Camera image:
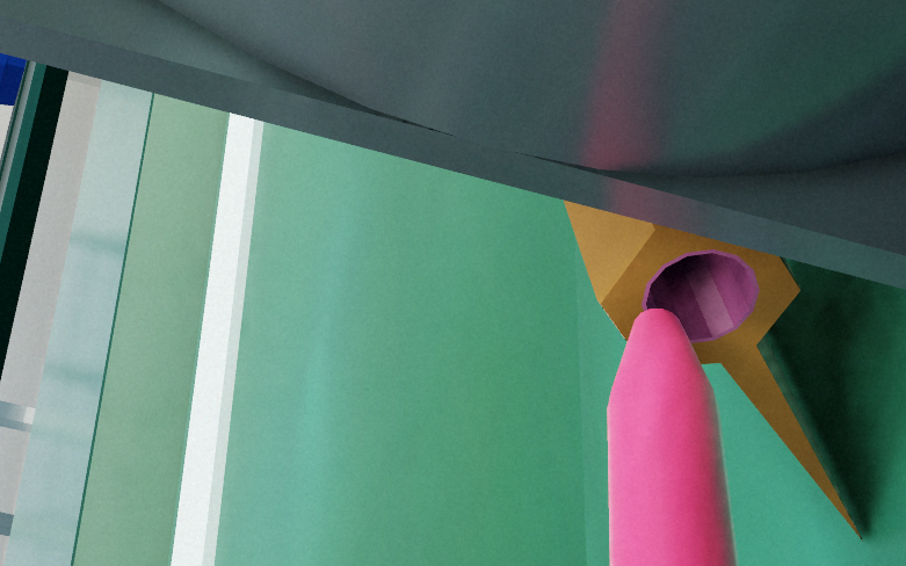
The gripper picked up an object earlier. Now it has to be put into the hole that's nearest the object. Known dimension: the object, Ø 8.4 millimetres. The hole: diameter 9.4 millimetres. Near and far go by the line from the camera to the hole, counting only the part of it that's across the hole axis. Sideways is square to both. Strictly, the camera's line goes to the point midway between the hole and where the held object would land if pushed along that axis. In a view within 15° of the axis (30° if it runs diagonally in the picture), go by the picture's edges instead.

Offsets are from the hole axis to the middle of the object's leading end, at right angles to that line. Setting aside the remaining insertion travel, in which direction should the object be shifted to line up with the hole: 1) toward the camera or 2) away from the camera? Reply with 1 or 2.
2

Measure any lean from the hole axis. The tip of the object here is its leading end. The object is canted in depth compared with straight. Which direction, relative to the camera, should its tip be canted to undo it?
Toward the camera

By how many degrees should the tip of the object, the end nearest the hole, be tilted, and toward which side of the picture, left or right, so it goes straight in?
9° to the left

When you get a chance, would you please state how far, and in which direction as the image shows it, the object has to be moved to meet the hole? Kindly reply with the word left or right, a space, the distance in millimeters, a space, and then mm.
right 4.3 mm

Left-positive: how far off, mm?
4.3 mm

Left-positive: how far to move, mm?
-4.3 mm
